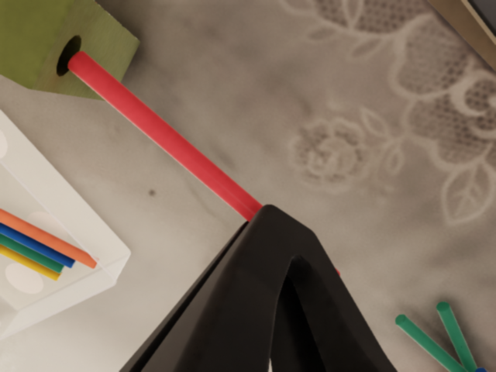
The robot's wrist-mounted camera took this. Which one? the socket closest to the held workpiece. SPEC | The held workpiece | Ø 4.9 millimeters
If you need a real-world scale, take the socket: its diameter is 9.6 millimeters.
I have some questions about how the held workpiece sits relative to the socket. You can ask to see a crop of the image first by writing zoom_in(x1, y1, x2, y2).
zoom_in(40, 10, 220, 190)
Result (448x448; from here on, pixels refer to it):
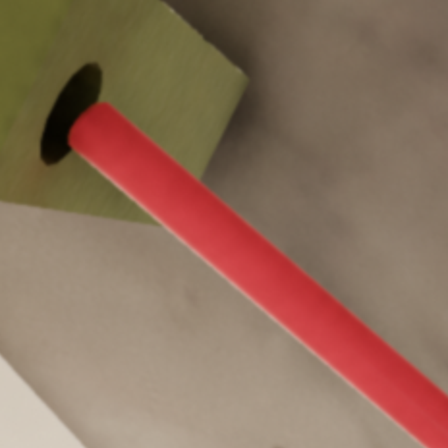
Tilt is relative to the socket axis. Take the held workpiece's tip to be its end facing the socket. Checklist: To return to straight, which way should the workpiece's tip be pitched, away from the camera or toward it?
The tip should be pitched 3° away from the camera.
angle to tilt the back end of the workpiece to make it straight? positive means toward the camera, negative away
+3°
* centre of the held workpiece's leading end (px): (84, 120)
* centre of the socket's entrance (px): (71, 114)
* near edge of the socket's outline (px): (53, 104)
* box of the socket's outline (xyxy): [40, 62, 102, 165]
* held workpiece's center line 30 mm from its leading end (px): (360, 356)
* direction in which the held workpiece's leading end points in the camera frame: [-0.75, -0.65, -0.15]
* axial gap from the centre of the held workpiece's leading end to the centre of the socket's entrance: 0.13 cm
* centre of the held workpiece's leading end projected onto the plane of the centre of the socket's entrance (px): (70, 113)
